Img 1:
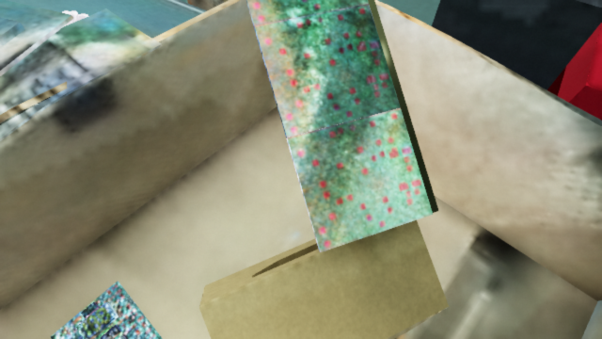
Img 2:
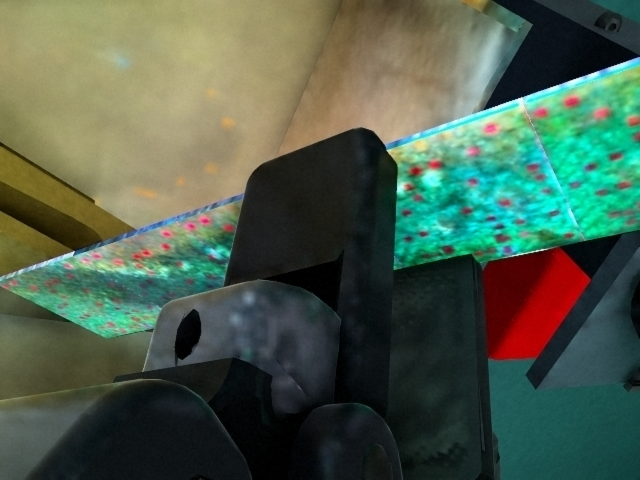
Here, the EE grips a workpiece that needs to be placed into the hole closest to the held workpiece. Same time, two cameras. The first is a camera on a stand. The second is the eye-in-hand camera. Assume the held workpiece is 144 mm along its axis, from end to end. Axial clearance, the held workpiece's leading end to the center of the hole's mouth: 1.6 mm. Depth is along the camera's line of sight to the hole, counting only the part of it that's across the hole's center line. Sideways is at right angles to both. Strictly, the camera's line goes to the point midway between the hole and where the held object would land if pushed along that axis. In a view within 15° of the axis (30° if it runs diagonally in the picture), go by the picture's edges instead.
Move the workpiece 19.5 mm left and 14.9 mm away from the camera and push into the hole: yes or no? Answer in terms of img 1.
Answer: No. Swing the workpiece's tail end 4 degrees left and 3 degrees toward the camera, pivoting on its leading end. Then make that move, and guide it straight in.

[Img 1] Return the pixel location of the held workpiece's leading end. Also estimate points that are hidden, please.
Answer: (381,230)

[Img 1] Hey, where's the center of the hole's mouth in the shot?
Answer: (310,248)

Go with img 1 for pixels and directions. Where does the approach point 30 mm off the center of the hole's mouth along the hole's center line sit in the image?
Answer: (274,153)

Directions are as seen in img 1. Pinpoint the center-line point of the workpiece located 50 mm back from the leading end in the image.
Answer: (324,41)

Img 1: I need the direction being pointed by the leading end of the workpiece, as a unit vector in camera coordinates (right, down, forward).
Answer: [0.28, 0.96, -0.04]

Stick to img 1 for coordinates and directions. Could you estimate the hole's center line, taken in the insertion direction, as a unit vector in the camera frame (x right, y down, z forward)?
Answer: [0.35, 0.94, 0.01]

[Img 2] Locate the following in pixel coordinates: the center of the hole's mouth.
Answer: (33,211)

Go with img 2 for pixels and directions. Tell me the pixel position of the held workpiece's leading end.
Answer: (62,308)

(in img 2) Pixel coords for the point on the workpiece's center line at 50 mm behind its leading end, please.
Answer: (215,267)

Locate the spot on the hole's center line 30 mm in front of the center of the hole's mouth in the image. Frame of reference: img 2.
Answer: (101,174)

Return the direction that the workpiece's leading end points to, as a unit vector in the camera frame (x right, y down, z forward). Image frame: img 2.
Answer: [-0.83, 0.22, 0.51]

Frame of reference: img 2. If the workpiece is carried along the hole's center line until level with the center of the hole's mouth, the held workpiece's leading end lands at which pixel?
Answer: (59,309)

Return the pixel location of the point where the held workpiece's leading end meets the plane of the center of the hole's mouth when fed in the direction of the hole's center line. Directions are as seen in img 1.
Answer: (383,236)

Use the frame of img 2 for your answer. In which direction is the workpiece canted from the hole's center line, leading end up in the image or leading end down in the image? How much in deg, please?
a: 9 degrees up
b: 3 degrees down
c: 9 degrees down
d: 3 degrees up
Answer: d

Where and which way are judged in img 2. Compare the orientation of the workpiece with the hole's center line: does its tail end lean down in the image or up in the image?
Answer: Down
